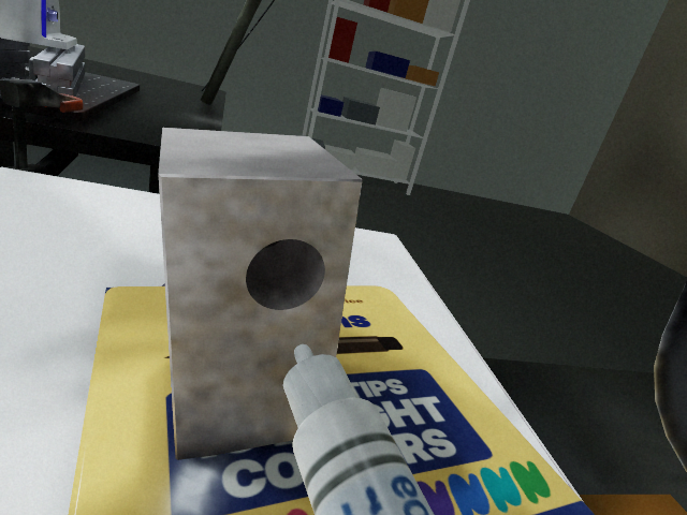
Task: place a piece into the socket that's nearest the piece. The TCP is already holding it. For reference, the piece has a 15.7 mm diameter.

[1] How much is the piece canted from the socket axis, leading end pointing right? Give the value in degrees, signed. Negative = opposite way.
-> -1
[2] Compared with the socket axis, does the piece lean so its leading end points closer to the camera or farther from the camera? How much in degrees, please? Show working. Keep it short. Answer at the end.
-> If it were straight, the piece would be seen about 41° from end-on
It's seen about 50° from end-on
Its rear end leans 50 - 41 = 9° farther from the camera, so its leading end points closer to the camera
=> 9° closer
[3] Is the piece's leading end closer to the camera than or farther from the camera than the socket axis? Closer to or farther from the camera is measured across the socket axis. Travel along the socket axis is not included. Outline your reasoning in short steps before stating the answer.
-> Leading end at (300, 346), socket at (286, 275)
Gap along the axis ≈ 30.0 mm
Pushed straight in, it lands at (271, 276)
Its miss has a component of 5.7 px closer to the camera
Scale that way ≈ 3.23 px/mm
Offset = 5.7 / 3.23 = 1.8 mm
=> closer
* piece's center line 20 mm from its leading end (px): (336, 430)
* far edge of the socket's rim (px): (299, 305)
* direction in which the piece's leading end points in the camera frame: [-0.38, -0.56, 0.73]
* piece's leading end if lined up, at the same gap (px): (318, 345)
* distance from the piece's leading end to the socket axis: 4.0 mm
